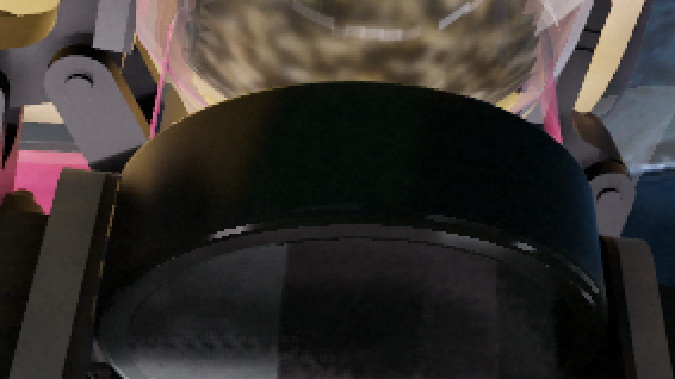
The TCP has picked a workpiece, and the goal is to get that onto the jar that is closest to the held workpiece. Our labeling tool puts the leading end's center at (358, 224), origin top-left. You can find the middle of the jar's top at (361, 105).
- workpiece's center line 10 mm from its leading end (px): (357, 290)
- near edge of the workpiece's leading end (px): (364, 77)
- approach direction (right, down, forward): [-0.04, -0.78, 0.62]
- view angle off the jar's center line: 53.2 deg
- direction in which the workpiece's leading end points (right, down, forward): [-0.05, -0.78, 0.63]
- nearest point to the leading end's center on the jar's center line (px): (356, 236)
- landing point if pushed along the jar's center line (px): (363, 92)
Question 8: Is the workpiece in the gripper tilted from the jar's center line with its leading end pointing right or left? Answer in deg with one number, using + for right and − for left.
-0.7
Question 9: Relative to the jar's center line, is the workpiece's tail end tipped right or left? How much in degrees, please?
0.7 deg right
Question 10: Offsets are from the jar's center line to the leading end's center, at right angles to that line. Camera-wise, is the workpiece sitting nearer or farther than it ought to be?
nearer
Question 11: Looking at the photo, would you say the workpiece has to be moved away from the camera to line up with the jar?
Yes
